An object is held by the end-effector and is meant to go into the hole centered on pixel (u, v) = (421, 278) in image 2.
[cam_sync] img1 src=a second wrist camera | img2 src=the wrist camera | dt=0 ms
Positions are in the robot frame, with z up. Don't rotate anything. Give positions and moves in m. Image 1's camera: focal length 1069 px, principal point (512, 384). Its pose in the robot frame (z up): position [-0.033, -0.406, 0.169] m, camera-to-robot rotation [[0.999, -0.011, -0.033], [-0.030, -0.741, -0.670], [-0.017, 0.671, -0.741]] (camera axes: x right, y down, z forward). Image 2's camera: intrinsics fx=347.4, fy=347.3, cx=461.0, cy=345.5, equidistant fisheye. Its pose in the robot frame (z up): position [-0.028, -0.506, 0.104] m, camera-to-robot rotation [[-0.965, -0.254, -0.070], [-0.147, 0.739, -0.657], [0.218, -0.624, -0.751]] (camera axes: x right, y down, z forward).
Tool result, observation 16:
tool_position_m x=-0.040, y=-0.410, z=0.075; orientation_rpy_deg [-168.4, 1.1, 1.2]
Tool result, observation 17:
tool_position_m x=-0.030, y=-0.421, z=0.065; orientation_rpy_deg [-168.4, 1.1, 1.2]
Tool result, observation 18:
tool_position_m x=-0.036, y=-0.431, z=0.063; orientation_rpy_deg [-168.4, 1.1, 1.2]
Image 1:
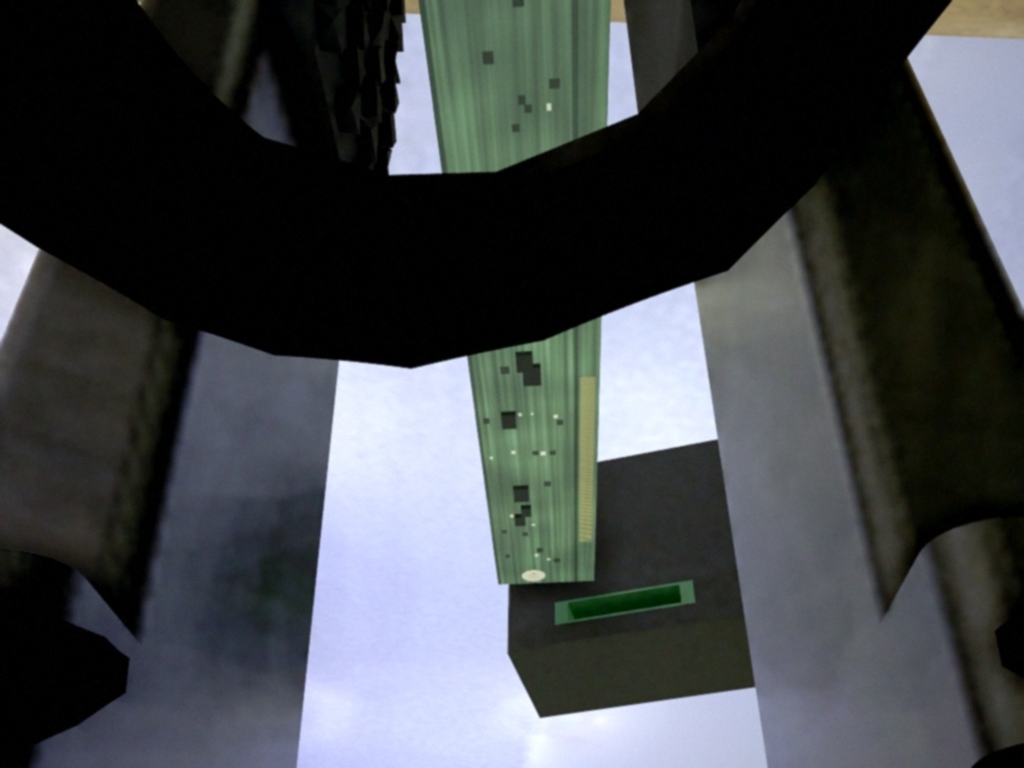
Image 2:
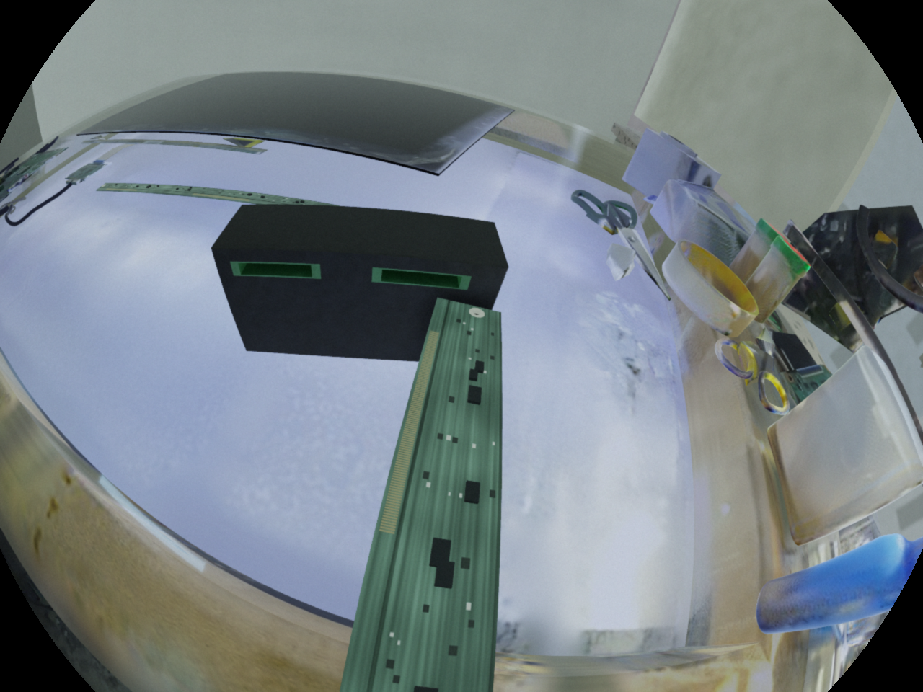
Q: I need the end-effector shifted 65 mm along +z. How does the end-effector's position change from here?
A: x=0.000, y=0.000, z=0.065
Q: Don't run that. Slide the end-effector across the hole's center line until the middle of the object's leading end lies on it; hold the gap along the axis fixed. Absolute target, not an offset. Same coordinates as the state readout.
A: x=-0.021, y=-0.427, z=0.069
